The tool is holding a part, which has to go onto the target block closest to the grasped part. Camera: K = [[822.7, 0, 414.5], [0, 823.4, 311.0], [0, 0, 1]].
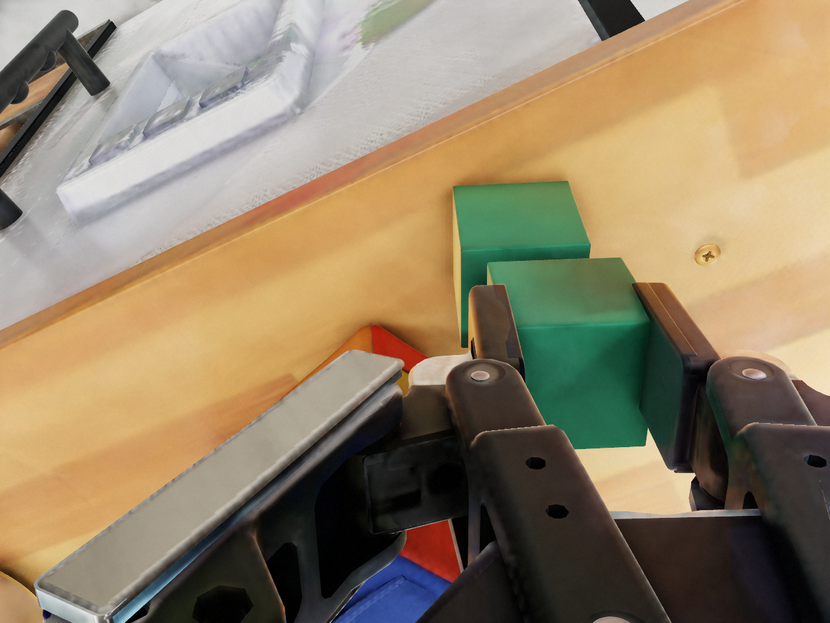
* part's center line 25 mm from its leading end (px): [574, 378]
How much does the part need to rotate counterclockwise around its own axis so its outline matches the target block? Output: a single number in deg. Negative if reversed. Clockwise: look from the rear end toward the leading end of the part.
+1
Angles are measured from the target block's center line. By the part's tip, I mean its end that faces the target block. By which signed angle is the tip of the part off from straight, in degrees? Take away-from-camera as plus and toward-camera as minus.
+9°
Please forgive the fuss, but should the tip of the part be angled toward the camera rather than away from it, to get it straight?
Yes
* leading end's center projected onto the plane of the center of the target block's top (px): [544, 293]
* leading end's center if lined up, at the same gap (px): [528, 323]
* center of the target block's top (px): [523, 299]
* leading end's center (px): [551, 318]
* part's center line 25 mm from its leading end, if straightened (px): [571, 396]
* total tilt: 10°
